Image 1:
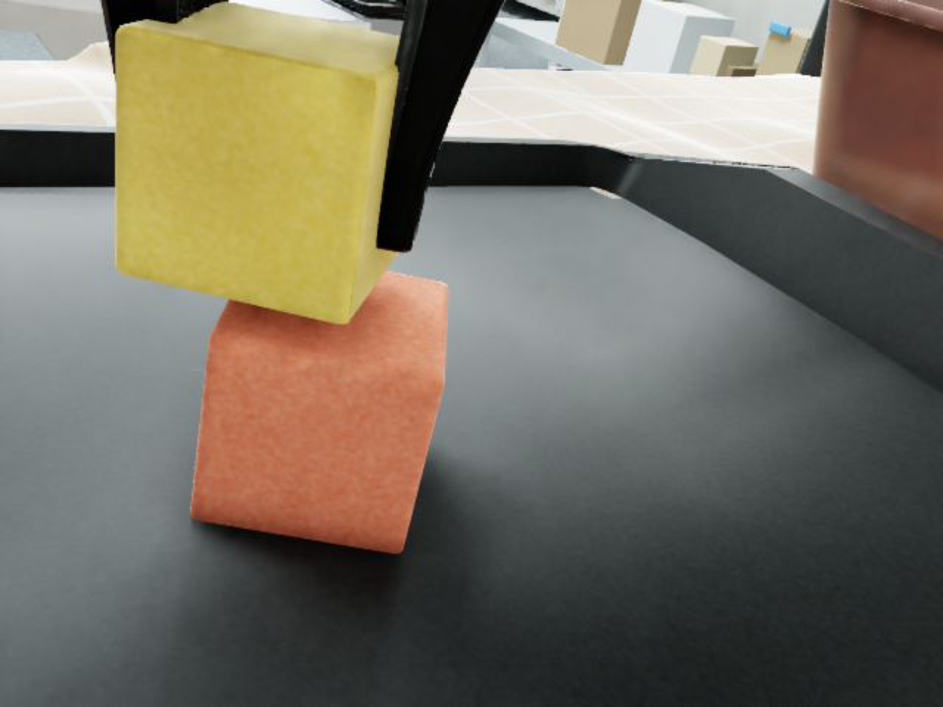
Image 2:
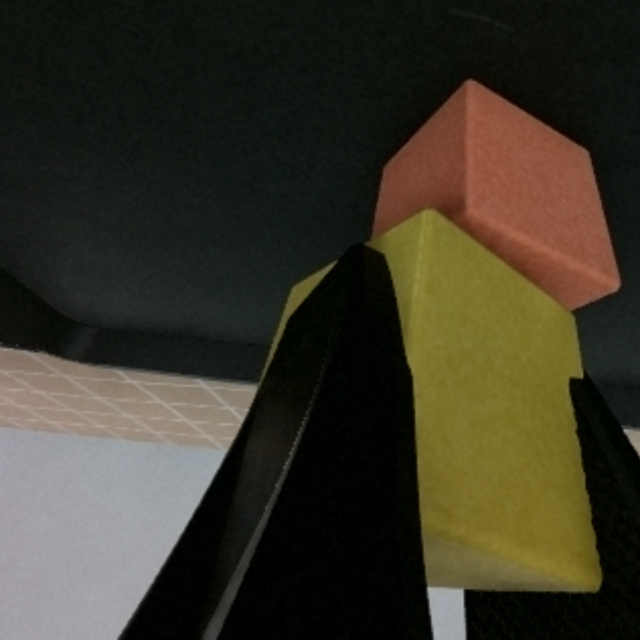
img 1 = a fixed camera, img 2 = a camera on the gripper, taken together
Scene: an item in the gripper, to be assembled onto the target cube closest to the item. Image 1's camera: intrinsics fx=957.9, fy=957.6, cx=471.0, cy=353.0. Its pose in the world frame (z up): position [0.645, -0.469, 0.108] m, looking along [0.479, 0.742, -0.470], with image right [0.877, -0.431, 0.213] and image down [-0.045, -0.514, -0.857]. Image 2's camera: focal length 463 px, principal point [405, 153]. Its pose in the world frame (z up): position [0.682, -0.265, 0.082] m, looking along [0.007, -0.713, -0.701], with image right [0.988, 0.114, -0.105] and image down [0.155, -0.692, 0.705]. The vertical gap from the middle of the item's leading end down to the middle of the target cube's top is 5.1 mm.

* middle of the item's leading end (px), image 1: [272, 261]
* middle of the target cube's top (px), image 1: [342, 303]
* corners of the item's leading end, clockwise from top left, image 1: [111, 275], [212, 206], [404, 249], [347, 330]
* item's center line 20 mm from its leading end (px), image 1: [282, 135]
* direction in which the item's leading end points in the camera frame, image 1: [-0.17, 0.88, 0.44]
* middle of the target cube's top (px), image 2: [483, 292]
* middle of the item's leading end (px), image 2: [428, 297]
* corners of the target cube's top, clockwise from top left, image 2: [358, 294], [468, 211], [625, 291], [493, 348]
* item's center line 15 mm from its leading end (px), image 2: [419, 388]
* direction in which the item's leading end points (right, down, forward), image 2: [0.13, -0.66, 0.74]
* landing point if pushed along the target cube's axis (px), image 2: [430, 270]
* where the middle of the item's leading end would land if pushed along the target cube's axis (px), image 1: [268, 290]

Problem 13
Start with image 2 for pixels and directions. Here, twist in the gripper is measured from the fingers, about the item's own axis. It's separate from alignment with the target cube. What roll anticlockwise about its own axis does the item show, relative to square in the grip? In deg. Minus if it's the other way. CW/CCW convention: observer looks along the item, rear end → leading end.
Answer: -9

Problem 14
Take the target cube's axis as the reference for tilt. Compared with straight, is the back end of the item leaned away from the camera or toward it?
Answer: Toward the camera

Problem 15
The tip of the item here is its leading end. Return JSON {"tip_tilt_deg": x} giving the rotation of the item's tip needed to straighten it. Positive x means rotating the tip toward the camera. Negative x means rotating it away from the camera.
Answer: {"tip_tilt_deg": 3}

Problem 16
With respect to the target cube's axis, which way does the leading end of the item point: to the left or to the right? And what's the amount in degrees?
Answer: 1 degree right

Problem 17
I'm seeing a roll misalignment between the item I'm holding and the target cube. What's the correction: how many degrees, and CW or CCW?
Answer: 10° CCW

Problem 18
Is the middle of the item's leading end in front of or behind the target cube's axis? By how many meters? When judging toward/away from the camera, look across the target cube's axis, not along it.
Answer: 0.0066 m in front

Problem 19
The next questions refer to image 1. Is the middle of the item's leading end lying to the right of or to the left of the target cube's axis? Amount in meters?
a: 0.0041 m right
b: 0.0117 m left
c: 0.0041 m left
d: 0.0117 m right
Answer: b

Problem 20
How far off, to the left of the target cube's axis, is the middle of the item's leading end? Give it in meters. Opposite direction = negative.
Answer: 0.0117
